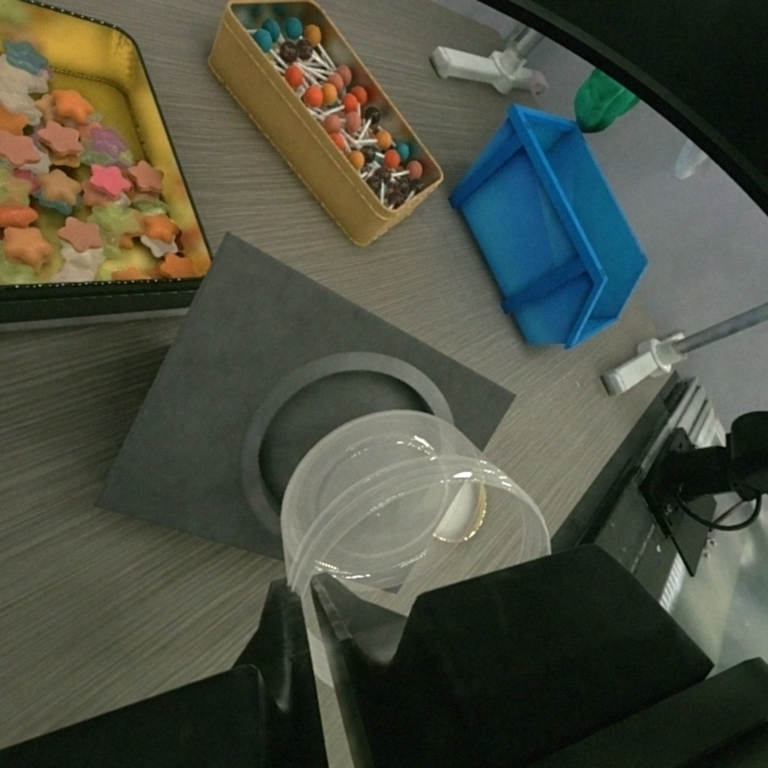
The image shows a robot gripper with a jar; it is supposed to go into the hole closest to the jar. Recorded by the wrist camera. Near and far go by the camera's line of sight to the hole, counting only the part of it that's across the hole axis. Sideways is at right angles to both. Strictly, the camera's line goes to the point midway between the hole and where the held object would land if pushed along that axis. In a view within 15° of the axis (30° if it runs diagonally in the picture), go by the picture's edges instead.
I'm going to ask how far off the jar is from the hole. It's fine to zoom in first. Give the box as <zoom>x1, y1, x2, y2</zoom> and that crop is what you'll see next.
<zoom>240, 240, 640, 640</zoom>
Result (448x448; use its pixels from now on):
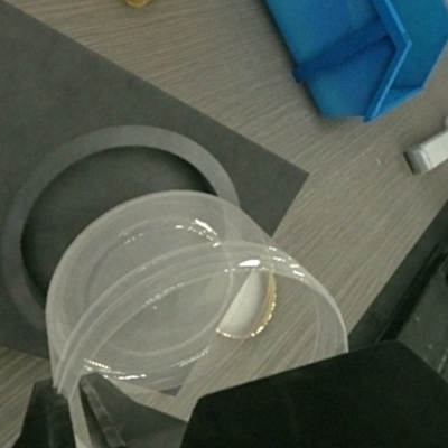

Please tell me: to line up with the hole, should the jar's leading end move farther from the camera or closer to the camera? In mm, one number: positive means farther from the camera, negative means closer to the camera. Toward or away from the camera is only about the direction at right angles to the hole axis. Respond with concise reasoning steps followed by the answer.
Leading end at (160, 287), hole at (128, 246)
Gap along the axis ≈ 21.8 mm
Pushed straight in, it lands at (146, 259)
Its miss has a component of 20.1 px farther from the camera
Scale that way ≈ 2.19 px/mm
Offset = 20.1 / 2.19 = 9.2 mm
Answer: -9.2

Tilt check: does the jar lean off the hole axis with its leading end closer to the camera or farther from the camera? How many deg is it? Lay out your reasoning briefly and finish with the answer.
Leading end at (160, 287)
30 mm back along its center line: (188, 344)
If it were straight, that would be at (186, 338)
The difference has a component of 6.4 px farther from the camera
At about 2.63 px/mm, that's 6.4 / 2.63 = 2.4 mm
Its tail end leans asin(2.4 / 30) = 5° that way, so its leading end points closer to the camera
Answer: closer, 5 degrees

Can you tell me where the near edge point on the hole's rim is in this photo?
(84, 156)

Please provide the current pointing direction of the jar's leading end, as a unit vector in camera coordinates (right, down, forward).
[-0.29, -0.34, 0.89]
